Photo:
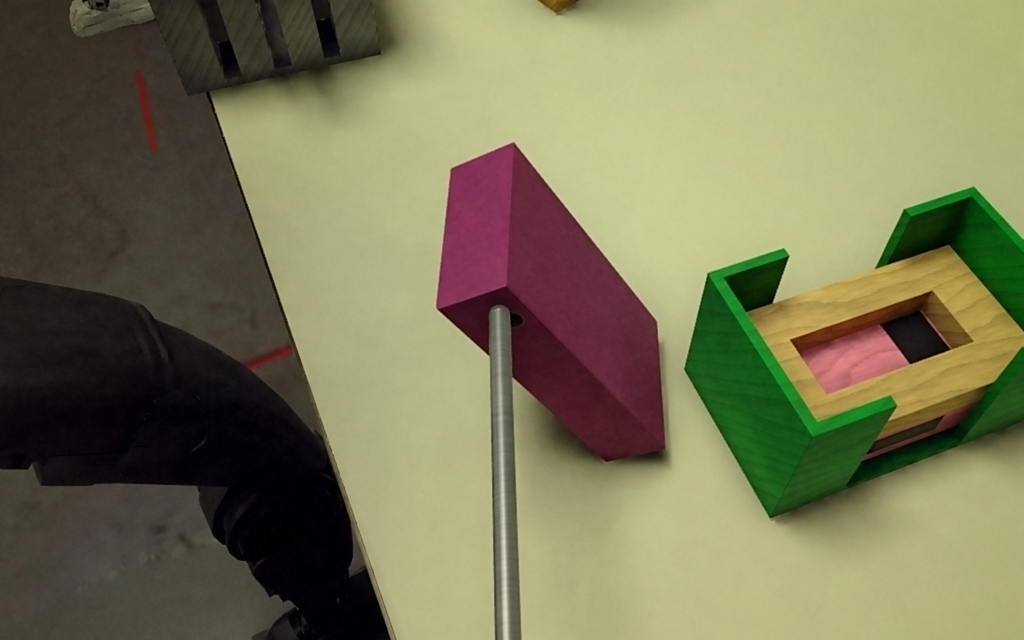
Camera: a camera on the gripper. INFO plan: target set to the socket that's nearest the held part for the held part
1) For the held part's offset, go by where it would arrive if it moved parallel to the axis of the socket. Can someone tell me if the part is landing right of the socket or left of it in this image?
It's landing left of it.
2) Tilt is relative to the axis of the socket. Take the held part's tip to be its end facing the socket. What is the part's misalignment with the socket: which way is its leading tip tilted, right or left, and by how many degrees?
Left, 4 degrees
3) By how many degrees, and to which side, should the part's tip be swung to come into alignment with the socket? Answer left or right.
4 degrees, right
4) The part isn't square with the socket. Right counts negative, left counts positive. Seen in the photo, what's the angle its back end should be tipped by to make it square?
4°
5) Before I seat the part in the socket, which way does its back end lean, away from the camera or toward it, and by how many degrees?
Toward the camera, by 2 degrees.
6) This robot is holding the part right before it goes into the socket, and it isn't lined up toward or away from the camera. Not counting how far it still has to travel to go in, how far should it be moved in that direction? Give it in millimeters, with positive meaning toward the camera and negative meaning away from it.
-7 mm
